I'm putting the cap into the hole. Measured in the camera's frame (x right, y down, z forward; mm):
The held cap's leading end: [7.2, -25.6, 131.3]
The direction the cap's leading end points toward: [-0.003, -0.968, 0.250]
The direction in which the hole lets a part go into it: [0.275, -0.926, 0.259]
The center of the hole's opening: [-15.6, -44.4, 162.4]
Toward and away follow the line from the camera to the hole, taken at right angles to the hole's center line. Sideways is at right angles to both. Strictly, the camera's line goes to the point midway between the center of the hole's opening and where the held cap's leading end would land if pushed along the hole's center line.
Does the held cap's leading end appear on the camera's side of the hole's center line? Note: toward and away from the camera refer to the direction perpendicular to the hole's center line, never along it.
Yes

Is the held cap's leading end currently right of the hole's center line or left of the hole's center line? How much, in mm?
24 mm right

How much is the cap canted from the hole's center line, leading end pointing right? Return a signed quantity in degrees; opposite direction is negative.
-16
